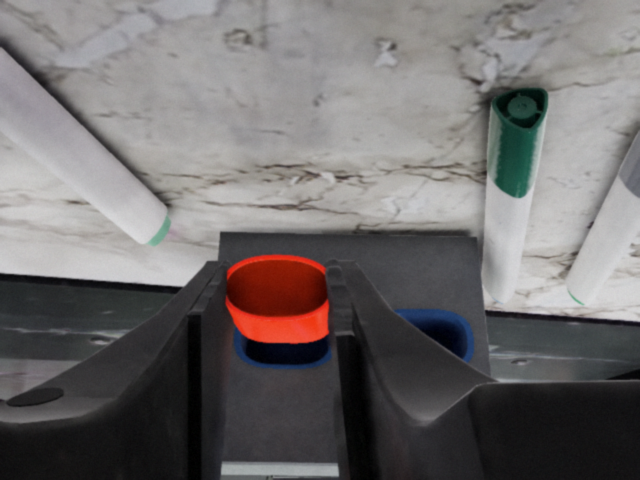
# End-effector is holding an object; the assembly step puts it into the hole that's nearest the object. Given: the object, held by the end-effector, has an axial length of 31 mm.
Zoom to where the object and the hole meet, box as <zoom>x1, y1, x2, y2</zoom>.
<zoom>160, 200, 360, 400</zoom>
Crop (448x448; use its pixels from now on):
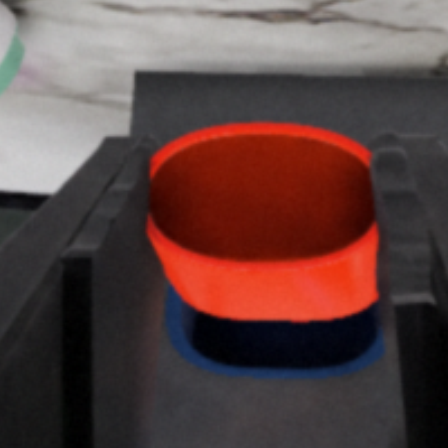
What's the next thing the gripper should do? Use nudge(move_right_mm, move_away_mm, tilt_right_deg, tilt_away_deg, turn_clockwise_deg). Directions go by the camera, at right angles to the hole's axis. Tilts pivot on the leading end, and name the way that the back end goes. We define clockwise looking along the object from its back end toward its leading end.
nudge(-0.5, 0.2, 2, 7, 0)
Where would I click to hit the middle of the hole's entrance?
[281, 306]
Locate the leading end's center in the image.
[280, 252]
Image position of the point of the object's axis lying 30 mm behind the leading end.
[263, 197]
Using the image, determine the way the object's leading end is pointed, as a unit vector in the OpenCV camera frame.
[0.00, 0.30, 0.96]
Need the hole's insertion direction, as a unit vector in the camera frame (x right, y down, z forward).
[-0.02, 0.42, 0.91]
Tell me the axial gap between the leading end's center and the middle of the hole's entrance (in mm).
25 mm
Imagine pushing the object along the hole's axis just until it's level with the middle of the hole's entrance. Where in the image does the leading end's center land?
[285, 307]
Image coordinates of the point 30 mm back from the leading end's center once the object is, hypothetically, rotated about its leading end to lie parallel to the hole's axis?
[272, 160]
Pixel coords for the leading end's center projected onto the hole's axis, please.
[276, 251]
